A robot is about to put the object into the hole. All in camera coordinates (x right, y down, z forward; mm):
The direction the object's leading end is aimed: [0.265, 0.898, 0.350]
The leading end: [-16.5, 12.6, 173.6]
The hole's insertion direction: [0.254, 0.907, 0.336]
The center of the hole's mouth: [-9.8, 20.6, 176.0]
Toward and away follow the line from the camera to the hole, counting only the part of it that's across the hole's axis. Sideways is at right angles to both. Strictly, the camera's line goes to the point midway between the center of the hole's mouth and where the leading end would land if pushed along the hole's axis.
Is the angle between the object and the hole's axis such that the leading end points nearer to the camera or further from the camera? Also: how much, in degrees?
1 deg further

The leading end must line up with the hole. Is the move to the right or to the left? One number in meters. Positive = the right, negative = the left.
0.0042

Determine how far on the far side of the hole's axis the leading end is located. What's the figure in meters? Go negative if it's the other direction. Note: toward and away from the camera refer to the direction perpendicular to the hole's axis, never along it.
0.0014

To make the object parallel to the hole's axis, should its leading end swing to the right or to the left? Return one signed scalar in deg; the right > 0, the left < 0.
-1
